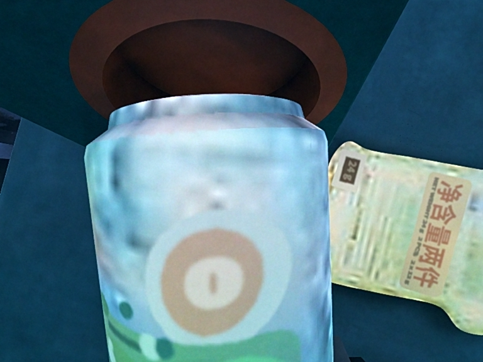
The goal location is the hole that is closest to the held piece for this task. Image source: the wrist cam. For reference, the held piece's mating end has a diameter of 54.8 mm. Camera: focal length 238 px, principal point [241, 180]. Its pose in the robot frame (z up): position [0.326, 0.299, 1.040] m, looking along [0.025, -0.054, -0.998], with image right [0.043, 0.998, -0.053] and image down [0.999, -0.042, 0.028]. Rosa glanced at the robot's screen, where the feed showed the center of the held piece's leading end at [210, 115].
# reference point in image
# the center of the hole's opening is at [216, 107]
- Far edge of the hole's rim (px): [215, 145]
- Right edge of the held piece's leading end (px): [296, 111]
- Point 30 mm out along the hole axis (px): [216, 205]
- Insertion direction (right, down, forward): [-0.03, -0.97, 0.24]
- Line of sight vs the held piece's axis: 80°
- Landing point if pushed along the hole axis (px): [210, 83]
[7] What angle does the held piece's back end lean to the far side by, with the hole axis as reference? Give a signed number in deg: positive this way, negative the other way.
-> +19
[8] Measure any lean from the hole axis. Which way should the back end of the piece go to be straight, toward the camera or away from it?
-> Toward the camera, by 19°.
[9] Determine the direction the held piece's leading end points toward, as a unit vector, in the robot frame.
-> [-1.00, -0.02, 0.07]
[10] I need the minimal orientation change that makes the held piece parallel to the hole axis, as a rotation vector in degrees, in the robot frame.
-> [0, -20, -1]
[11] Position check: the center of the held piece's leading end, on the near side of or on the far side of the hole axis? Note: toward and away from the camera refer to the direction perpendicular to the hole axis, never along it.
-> Near side
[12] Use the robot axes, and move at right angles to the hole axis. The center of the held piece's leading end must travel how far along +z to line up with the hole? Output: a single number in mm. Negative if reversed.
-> -11.1
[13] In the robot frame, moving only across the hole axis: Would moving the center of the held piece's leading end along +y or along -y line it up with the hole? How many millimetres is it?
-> -y, 0.3 mm
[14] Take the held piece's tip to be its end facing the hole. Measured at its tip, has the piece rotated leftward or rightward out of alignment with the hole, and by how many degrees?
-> Leftward, 4°
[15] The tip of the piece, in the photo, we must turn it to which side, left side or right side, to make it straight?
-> right
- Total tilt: 20°
